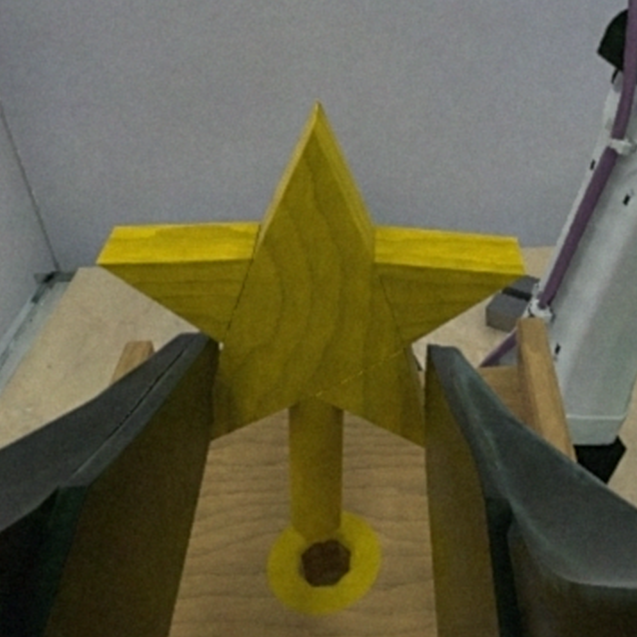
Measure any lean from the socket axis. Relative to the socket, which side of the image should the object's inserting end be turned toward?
Right

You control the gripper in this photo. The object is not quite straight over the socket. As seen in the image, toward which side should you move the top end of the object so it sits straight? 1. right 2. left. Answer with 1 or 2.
2
